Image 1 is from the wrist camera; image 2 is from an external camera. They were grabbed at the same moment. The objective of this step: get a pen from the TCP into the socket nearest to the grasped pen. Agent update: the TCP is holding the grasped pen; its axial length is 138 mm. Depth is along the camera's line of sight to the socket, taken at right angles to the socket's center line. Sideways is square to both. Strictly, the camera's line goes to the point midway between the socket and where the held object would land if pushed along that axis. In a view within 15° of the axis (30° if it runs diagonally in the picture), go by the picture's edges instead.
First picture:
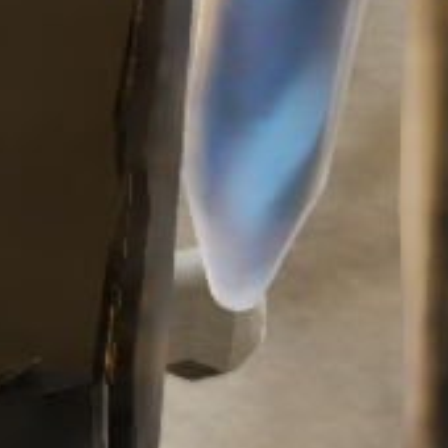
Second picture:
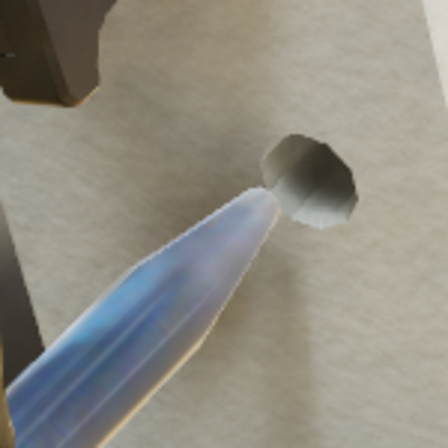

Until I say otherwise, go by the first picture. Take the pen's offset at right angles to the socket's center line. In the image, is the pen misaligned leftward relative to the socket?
No
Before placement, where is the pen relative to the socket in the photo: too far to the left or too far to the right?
It's too far to the right.
